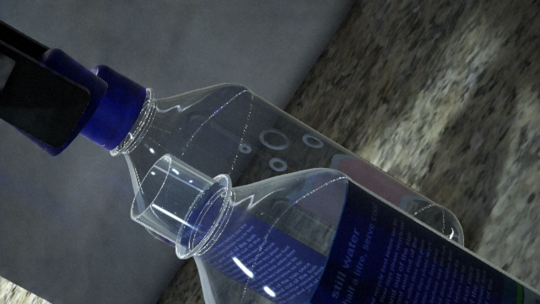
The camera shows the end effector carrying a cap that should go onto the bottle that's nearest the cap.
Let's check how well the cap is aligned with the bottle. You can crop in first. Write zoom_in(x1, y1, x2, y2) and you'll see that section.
zoom_in(0, 40, 260, 300)
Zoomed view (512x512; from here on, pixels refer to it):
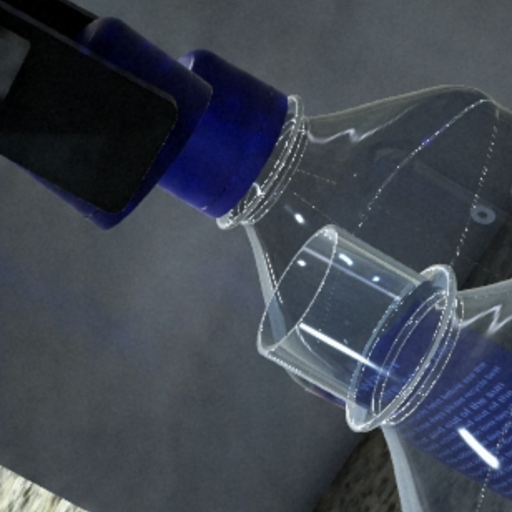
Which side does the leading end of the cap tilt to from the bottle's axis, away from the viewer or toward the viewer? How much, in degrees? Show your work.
Leading end at (157, 158)
10 mm back along its center line: (109, 123)
If it were straight, that would be at (106, 129)
The difference has a component of 0.7 px away from the viewer
At about 1.26 px/mm, that's 0.7 / 1.26 = 0.6 mm
Its tail end leans asin(0.6 / 10) = 3° that way, so its leading end points toward the viewer
So: Toward, 3°
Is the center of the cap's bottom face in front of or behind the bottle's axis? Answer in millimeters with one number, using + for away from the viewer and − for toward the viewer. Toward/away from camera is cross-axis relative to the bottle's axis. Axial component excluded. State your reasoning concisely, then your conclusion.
Leading end at (157, 158), bottle at (297, 289)
Gap along the axis ≈ 30.5 mm
Pushed straight on, it lands at (308, 245)
Its miss has a component of 13.1 px away from the viewer
Scale that way ≈ 1.63 px/mm
Offset = 13.1 / 1.63 = 8.0 mm
So: 8.0
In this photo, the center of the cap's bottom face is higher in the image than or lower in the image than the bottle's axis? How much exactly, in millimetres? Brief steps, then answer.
Leading end at (157, 158), bottle at (297, 289)
Gap along the axis ≈ 30.5 mm
Pushed straight on, it lands at (308, 245)
Its miss has a component of 43.5 px toward the top of the picture
Scale that way ≈ 5.88 px/mm
Offset = 43.5 / 5.88 = 7.4 mm
So: Higher, 7.4 mm
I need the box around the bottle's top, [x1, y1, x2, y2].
[257, 224, 339, 354]
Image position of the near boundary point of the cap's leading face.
(171, 165)
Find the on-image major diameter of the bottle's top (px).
150 px
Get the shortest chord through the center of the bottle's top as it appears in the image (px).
42 px
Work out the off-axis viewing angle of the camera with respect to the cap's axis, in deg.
80°
